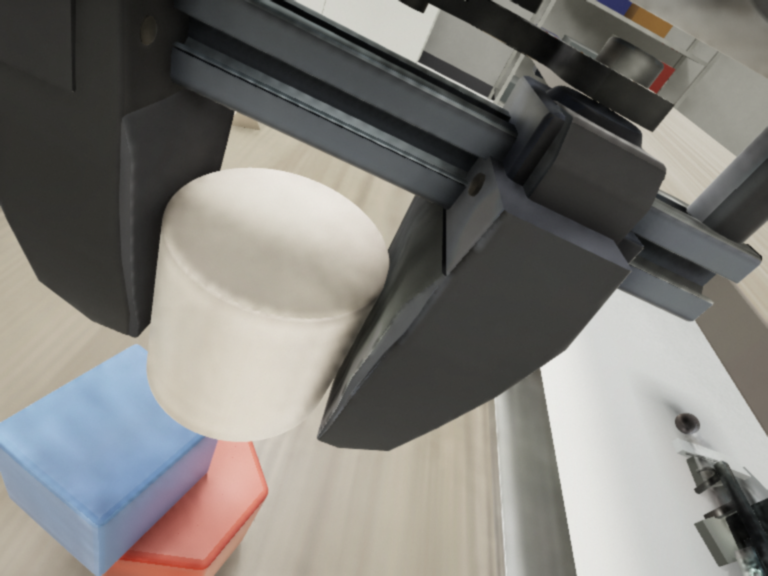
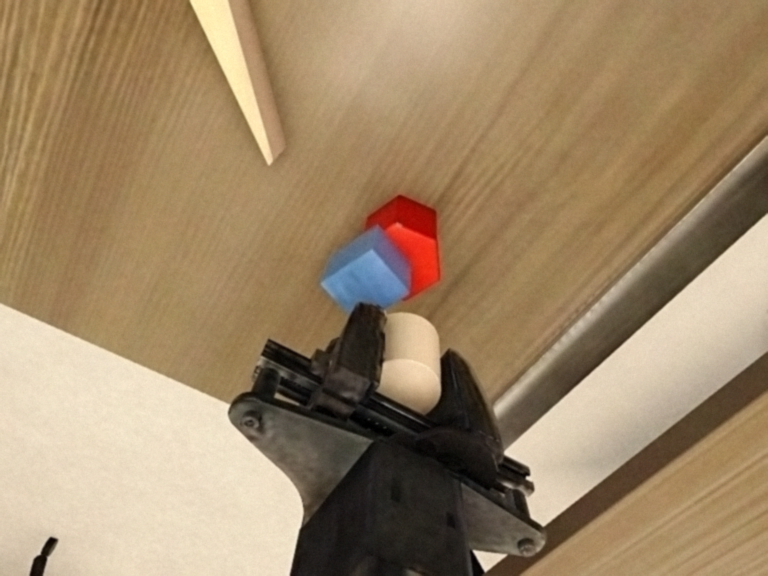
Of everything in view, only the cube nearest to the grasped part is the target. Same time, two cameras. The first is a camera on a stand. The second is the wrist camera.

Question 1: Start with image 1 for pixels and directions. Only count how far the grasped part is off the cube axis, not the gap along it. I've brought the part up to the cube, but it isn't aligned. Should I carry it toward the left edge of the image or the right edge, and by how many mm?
The left edge, 19.2 mm
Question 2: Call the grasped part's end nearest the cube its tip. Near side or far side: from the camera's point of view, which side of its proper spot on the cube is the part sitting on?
Near side
